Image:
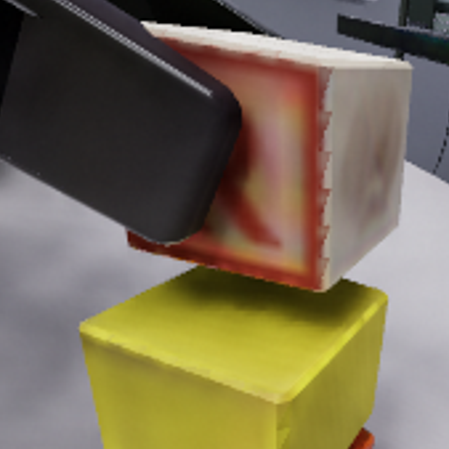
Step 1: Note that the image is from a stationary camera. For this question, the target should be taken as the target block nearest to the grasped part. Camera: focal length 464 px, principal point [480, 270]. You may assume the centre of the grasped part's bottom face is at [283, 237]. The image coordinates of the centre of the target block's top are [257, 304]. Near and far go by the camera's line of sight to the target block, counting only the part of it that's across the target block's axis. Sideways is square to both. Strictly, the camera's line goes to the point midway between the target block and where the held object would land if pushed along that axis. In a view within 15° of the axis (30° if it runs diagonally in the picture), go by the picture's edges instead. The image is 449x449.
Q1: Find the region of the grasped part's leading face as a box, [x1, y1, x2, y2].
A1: [122, 196, 400, 297]
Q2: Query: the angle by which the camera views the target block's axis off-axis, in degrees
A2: 58 degrees
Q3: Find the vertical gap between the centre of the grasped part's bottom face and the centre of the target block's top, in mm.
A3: 6.6 mm
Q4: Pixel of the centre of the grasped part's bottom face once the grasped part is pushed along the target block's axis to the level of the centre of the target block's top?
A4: [282, 272]
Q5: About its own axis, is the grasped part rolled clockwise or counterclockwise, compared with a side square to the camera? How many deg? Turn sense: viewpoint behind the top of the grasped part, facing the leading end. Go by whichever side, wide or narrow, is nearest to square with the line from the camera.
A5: Clockwise, 31 degrees
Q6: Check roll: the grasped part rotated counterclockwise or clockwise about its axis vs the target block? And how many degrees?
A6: Counterclockwise, 4 degrees
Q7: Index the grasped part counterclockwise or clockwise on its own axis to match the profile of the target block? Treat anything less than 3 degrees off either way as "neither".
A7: Clockwise
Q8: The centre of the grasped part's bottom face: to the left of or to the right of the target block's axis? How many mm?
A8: Right, 3.7 mm
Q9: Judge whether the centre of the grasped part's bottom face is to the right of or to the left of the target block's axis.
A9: Right
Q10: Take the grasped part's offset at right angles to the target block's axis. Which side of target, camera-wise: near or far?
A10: Far.
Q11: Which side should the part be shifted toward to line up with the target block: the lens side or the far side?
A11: the lens side
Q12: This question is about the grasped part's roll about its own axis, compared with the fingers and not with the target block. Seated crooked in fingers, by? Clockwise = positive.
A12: +7°
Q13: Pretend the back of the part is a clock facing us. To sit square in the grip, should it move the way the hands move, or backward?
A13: It should move backward, 7°.
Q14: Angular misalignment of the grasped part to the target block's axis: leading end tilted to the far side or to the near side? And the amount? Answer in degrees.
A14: Near side, 2 degrees
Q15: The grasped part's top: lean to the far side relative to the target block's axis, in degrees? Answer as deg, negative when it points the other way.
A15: 2
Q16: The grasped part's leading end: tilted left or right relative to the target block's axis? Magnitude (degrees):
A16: Right, 2 degrees
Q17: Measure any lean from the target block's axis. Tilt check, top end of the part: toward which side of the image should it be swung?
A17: Right
